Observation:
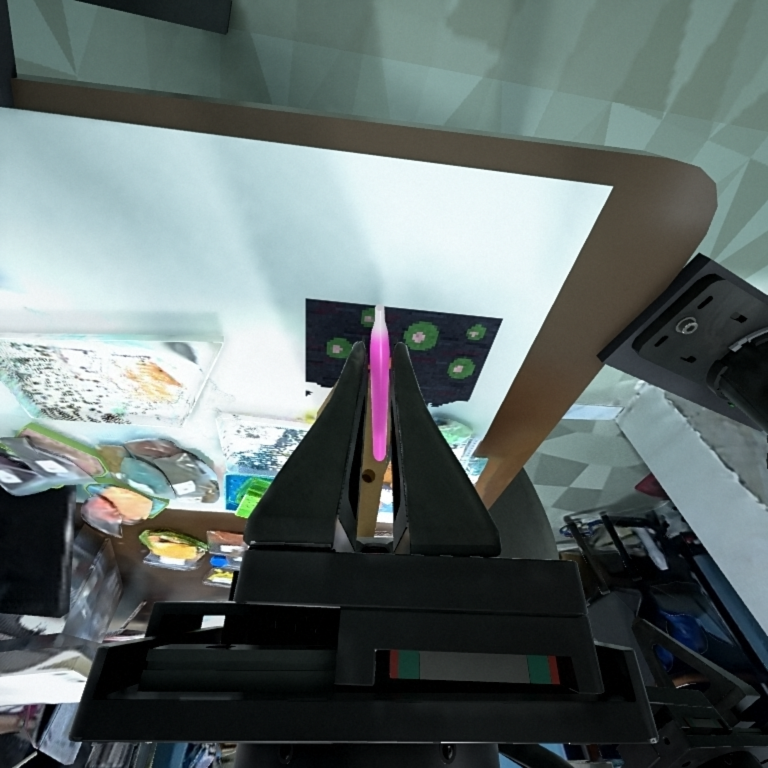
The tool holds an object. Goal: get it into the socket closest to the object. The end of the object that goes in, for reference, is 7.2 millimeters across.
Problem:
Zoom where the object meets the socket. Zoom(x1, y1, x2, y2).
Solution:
zoom(330, 410, 430, 510)
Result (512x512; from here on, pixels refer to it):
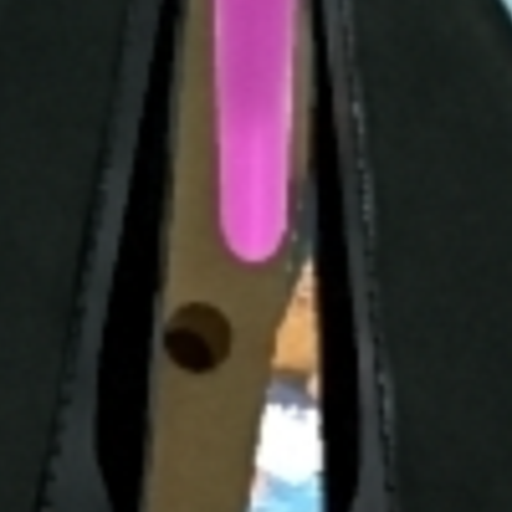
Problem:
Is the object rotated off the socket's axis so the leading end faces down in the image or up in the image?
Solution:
down
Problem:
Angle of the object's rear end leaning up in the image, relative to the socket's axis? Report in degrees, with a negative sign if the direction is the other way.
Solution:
7.7
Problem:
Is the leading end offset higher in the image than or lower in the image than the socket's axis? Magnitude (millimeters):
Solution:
6.8 mm higher
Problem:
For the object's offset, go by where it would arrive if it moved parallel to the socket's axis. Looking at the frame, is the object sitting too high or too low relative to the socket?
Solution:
Too high
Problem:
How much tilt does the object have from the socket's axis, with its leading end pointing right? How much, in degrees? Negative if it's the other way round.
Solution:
9.8
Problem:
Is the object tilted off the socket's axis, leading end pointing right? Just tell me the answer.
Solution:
yes
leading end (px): (253, 236)
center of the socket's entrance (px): (198, 337)
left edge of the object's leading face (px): (225, 236)
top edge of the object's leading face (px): (254, 209)
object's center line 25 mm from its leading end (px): (254, 143)
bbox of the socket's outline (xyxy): [163, 302, 233, 373]
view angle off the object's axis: 22.3°
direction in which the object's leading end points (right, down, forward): [-0.01, 0.55, 0.83]
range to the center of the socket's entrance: 24.1 cm
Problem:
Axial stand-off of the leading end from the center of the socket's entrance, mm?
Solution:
Hard to tell from nearly end-on: probably 8 to 33 mm. A look from the side would settle it.
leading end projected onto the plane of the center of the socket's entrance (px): (221, 284)
